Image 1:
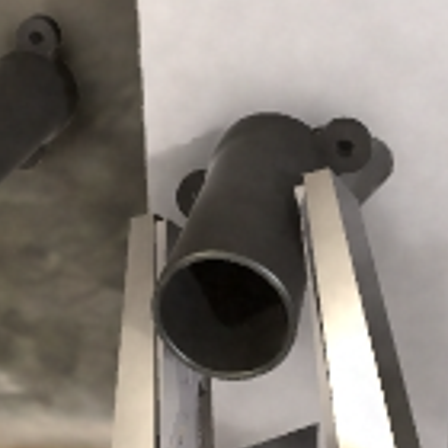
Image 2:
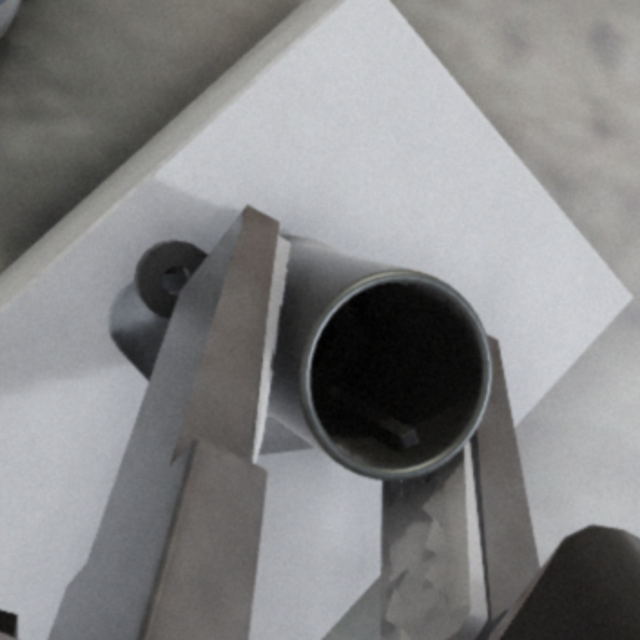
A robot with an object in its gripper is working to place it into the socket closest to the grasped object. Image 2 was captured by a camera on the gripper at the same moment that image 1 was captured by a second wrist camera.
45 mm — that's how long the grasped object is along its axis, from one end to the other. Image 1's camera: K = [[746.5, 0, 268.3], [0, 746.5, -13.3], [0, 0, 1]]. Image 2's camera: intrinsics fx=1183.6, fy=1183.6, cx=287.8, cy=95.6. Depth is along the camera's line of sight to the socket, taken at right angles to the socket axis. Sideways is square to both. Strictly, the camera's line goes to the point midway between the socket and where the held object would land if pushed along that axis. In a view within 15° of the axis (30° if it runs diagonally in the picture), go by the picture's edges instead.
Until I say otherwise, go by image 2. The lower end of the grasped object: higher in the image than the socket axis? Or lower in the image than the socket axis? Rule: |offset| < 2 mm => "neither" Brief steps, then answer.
Leading end at (276, 320), socket at (262, 360)
Gap along the axis ≈ 0.5 mm
Pushed straight in, it lands at (275, 319)
Its miss has a component of 41.7 px up in the image
Scale that way ≈ 7.38 px/mm
Offset = 41.7 / 7.38 = 5.7 mm
Answer: Higher
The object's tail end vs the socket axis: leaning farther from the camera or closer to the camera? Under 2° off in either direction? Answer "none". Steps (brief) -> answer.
Leading end at (276, 320)
30 mm back along its center line: (350, 353)
If it were straight, that would be at (349, 353)
The difference has a component of 0.0 px closer to the camera
At about 8.27 px/mm, that's 0.0 / 8.27 = 0.0 mm
Its tail end leans asin(0.0 / 30) = 0° that way
Answer: none
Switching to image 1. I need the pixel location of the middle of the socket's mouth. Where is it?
(287, 190)
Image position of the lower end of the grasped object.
(273, 167)
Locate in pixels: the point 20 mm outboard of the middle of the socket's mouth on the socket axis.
(271, 248)
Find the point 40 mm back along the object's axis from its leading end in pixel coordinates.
(229, 297)
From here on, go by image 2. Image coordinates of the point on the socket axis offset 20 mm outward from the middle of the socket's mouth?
(306, 386)
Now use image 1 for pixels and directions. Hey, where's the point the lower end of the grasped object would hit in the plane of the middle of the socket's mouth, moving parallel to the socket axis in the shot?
(273, 166)
